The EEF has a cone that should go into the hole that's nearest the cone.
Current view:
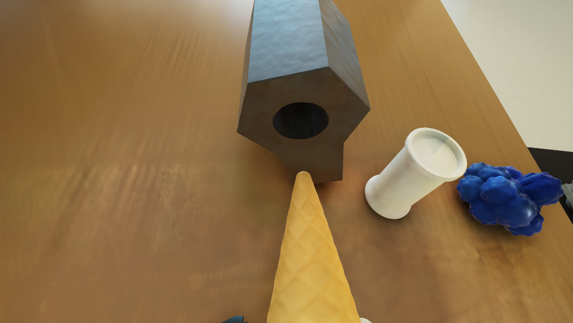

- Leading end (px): (303, 172)
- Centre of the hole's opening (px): (300, 122)
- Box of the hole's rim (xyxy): [272, 102, 328, 139]
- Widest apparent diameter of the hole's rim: 56 px
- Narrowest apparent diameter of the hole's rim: 37 px
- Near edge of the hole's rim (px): (299, 102)
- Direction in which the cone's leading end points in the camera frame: [-0.03, -0.88, 0.48]
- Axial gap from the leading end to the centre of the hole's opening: 18.6 mm
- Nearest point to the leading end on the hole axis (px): (302, 160)
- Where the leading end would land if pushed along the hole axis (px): (300, 135)
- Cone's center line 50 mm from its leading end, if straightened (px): (311, 314)
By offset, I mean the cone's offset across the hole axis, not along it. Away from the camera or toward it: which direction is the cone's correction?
Toward the camera.
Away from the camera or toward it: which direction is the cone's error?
Away from the camera.
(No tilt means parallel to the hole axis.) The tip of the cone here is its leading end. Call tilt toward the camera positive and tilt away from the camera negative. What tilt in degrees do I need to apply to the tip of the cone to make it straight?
-4°
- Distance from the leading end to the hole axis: 8.9 mm
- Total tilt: 4 degrees
